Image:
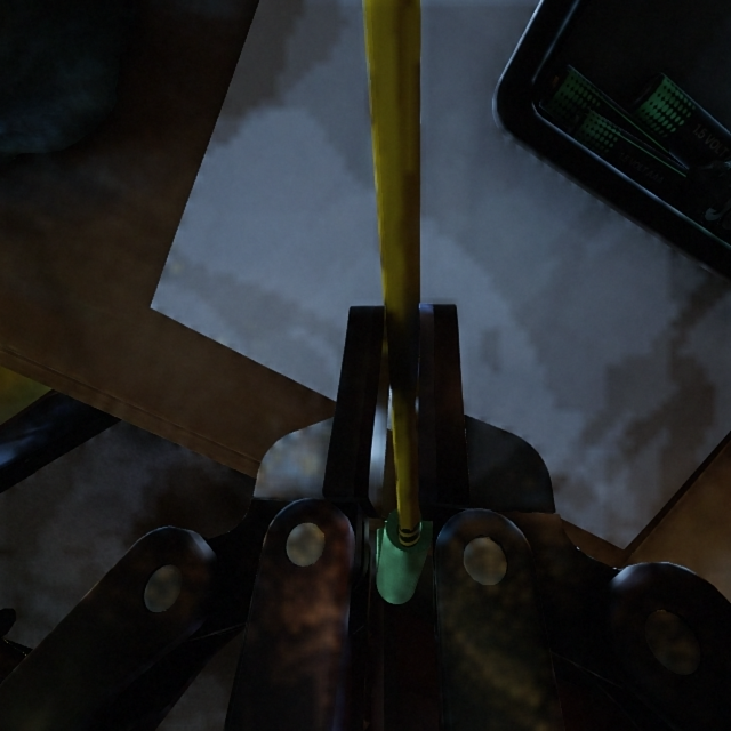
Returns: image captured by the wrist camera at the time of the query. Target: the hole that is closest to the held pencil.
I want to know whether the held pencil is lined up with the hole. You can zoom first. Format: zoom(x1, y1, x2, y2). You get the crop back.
zoom(350, 490, 470, 610)
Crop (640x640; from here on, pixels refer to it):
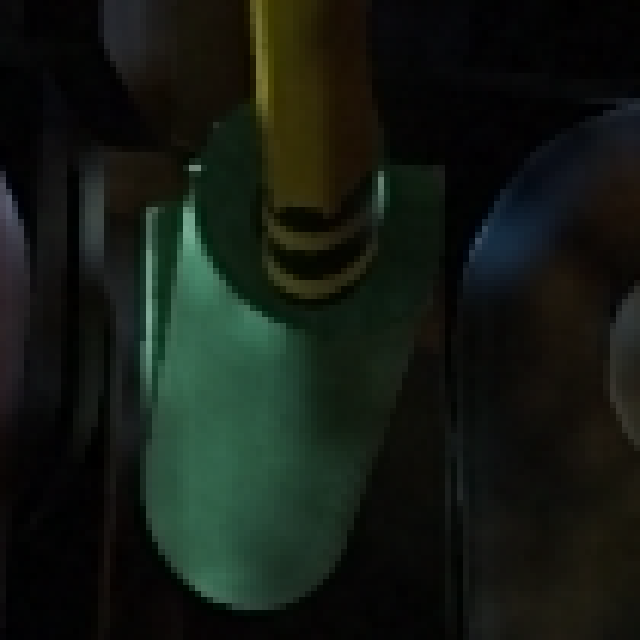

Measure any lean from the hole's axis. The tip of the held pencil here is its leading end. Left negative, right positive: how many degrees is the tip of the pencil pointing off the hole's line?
8°

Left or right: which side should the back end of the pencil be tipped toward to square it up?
Right

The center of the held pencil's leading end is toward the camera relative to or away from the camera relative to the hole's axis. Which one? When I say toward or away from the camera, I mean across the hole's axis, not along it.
Toward

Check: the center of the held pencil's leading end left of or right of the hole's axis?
Right

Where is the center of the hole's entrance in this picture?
x=318, y=204

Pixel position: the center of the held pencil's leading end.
x=327, y=265

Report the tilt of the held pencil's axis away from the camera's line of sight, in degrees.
25

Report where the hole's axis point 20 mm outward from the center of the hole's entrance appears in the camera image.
x=355, y=57

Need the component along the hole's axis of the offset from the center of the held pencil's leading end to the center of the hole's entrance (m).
0.0021

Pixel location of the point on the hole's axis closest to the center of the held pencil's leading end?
x=322, y=190

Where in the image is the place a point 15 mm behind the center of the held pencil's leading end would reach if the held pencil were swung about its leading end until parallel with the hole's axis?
x=355, y=158

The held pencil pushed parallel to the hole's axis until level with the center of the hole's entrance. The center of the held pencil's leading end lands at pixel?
x=323, y=279
